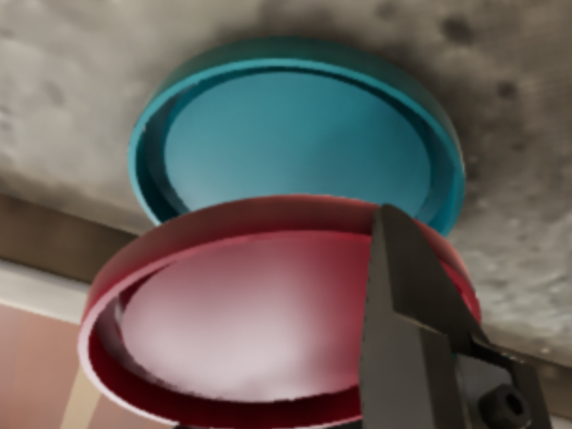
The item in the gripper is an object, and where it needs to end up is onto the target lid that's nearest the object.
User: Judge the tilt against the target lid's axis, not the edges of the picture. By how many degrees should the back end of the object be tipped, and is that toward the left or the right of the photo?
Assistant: 11°, toward the left.
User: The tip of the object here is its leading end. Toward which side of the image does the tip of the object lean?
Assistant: Left
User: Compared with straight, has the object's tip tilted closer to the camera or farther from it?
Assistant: Farther from the camera.
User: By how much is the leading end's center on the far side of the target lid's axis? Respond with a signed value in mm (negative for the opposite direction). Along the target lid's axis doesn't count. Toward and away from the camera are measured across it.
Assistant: +1
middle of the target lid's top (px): [293, 195]
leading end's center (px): [280, 318]
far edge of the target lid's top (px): [281, 286]
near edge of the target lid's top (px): [311, 59]
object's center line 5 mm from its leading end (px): [282, 338]
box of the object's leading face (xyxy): [85, 191, 467, 400]
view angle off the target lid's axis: 49 degrees
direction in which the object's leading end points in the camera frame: [-0.09, -0.78, 0.62]
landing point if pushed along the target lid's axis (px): [296, 199]
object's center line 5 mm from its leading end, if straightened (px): [278, 338]
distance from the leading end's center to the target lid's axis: 2 mm
